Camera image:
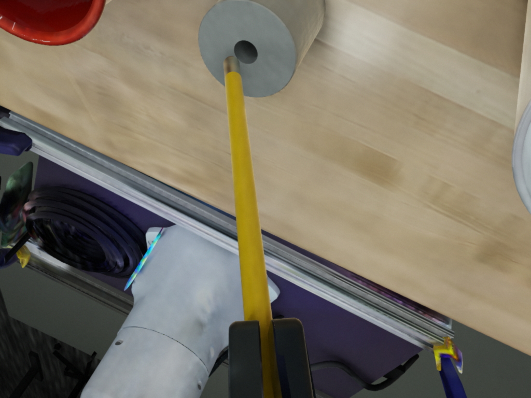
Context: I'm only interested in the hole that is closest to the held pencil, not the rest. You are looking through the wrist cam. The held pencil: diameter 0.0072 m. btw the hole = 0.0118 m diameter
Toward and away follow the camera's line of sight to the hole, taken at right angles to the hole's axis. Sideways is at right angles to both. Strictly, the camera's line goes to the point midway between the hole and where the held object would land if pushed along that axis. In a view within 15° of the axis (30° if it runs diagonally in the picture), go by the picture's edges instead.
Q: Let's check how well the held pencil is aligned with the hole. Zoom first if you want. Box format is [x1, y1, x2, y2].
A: [180, 10, 280, 110]
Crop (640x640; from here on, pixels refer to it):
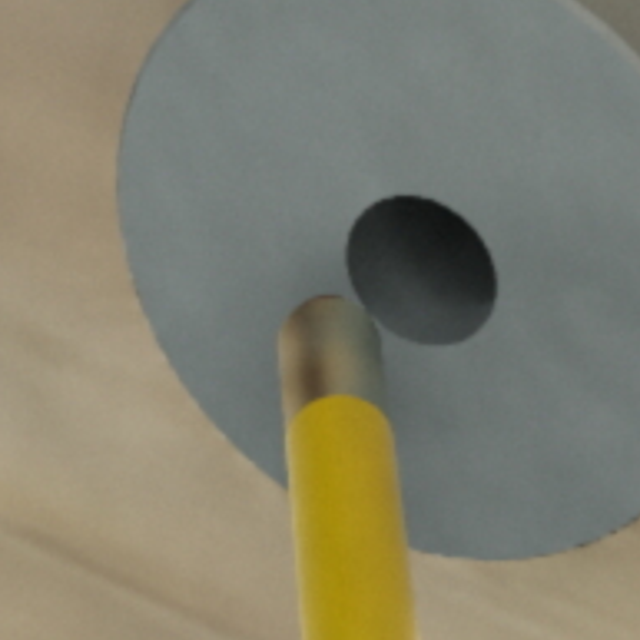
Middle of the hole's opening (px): [420, 272]
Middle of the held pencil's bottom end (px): [327, 330]
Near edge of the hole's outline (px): [463, 217]
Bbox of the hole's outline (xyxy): [346, 195, 496, 345]
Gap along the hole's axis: 13.2 mm
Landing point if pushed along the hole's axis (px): [396, 242]

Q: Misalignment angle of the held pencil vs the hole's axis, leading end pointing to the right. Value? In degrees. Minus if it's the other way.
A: -20.2

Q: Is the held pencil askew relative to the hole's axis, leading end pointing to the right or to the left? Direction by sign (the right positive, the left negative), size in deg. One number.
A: -20.2

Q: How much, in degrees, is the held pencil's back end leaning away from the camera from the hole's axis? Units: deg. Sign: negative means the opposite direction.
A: -15.5

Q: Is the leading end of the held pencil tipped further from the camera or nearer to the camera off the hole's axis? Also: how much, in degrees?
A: Further, 15.5°
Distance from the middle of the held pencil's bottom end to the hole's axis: 2.7 mm
